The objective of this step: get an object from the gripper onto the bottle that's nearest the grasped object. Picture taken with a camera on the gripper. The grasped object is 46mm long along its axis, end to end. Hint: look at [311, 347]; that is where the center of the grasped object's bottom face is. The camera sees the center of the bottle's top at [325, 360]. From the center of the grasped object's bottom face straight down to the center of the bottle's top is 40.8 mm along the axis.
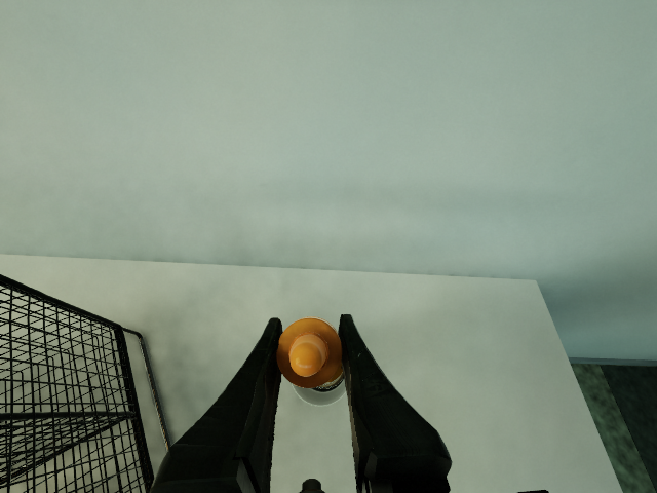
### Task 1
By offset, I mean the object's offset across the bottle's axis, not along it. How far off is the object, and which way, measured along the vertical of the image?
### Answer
1.7 mm toward the top
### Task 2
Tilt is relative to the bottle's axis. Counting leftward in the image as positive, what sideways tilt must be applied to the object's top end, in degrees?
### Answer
-2°
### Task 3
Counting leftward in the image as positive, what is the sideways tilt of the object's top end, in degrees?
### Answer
2°
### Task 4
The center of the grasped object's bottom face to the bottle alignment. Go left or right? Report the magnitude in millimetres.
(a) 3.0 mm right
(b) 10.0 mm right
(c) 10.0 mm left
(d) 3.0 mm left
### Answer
b
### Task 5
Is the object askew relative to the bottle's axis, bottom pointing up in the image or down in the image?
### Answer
up
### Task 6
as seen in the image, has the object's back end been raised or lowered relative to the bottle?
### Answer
it's been lowered.
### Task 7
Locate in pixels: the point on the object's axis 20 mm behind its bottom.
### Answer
[309, 352]
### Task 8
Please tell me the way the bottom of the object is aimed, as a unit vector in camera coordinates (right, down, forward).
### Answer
[-0.03, 0.27, 0.96]
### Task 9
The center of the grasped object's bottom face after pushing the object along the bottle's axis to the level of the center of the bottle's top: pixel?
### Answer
[310, 357]
